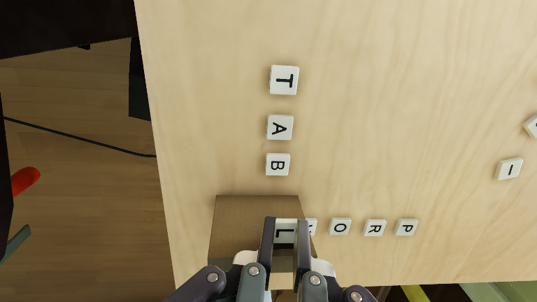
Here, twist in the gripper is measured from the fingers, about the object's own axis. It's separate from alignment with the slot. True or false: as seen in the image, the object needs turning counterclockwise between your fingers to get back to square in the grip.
False
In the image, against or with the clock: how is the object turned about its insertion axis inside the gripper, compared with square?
against the clock
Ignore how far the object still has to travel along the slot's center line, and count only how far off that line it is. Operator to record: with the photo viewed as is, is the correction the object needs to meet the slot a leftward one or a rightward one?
Leftward
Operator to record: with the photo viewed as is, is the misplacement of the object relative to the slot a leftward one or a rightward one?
Rightward
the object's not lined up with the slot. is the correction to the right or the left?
to the left
